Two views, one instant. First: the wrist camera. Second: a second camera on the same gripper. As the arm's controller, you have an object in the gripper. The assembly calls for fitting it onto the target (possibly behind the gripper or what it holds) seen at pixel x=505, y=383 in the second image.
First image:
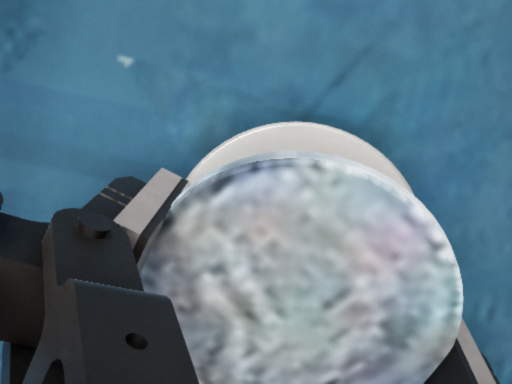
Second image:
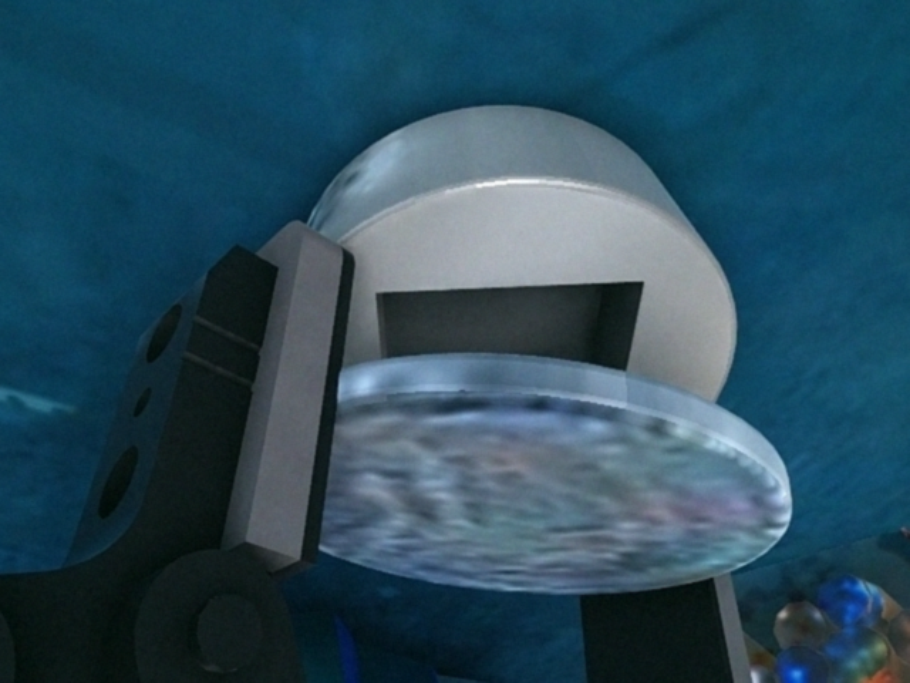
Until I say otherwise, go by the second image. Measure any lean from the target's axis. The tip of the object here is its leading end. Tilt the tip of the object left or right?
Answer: Left
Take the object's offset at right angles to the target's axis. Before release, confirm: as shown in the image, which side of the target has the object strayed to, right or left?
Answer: Left
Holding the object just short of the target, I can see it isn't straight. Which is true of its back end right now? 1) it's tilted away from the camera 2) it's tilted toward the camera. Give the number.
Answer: 1
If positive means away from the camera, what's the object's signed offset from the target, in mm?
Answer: +5.5 mm
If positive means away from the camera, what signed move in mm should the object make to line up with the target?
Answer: -5.5 mm
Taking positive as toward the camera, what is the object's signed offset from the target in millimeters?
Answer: -5.5 mm
